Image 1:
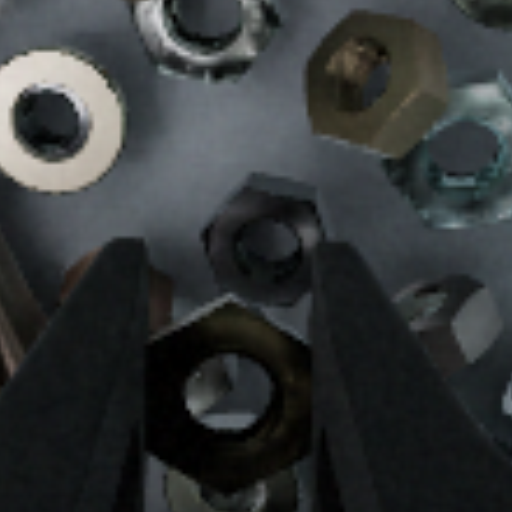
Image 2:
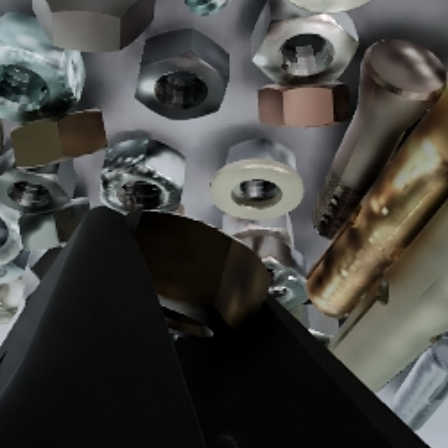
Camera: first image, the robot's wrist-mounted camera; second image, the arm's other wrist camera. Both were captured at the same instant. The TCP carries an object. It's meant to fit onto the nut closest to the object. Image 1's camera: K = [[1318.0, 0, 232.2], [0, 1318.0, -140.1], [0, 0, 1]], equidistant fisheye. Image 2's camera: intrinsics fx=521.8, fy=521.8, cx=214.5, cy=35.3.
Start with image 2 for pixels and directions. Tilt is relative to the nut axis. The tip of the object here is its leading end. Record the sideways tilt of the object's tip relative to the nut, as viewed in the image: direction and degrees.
Right, 16°
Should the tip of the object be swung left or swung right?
It should be swung left.
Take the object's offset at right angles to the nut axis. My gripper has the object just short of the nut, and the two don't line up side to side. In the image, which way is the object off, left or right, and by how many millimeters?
Right, 2 mm
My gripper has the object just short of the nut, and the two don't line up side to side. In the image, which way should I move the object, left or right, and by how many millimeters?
Left, 2 mm
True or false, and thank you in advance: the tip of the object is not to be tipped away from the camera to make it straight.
False
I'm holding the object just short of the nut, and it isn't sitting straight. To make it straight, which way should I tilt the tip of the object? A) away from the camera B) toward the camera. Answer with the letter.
A
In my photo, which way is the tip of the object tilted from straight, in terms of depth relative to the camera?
Toward the camera
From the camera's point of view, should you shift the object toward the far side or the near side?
The far side
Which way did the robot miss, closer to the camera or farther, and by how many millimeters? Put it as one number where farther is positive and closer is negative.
-3 mm
